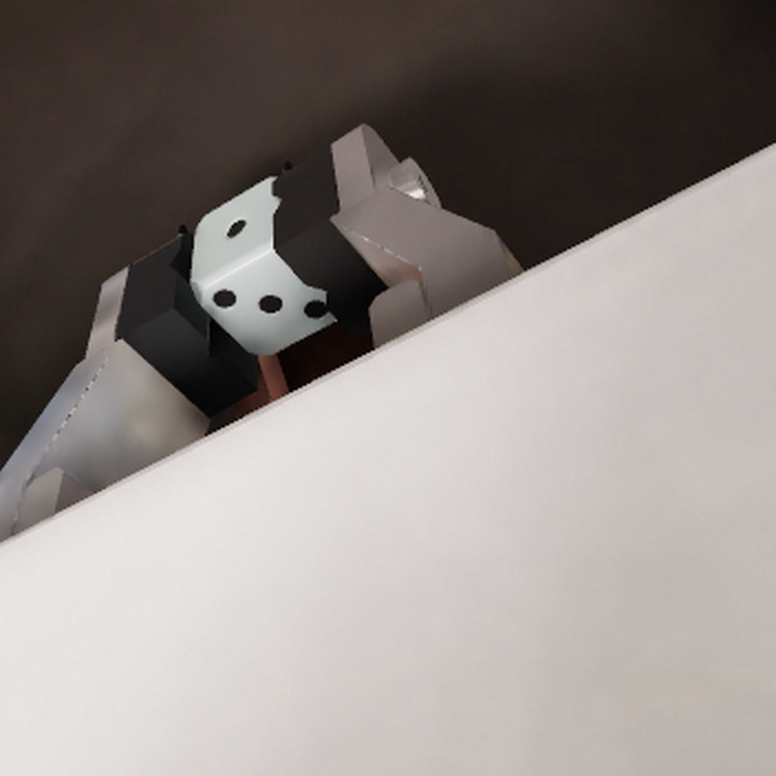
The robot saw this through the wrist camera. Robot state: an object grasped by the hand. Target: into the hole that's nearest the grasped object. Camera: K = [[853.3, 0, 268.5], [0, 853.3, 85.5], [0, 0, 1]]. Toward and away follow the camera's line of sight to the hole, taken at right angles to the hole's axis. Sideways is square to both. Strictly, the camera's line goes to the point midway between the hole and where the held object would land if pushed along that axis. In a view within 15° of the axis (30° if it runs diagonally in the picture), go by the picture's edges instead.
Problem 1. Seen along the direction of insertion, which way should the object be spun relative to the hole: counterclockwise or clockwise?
It should be spun counterclockwise.

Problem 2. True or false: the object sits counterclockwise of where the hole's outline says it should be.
False.

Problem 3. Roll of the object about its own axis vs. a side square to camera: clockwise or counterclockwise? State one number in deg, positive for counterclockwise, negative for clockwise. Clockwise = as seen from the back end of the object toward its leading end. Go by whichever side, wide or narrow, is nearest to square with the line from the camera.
-26.3

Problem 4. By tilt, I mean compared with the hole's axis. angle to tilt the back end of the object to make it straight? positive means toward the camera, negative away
+16.7°

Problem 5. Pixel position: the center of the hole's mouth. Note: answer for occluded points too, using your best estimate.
(307, 331)

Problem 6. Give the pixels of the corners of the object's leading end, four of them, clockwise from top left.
(257, 286), (345, 238), (355, 315), (257, 367)

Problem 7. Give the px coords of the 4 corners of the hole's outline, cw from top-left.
(244, 314), (337, 259), (379, 350), (274, 410)

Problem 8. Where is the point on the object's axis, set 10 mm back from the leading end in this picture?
(261, 254)

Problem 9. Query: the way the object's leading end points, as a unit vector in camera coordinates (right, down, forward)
[0.58, 0.71, 0.39]

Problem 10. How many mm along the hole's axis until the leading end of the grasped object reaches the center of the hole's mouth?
5.8 mm

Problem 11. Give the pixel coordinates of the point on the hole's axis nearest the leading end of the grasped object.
(290, 313)

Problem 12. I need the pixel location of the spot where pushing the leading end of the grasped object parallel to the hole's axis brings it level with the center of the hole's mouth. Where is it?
(320, 318)
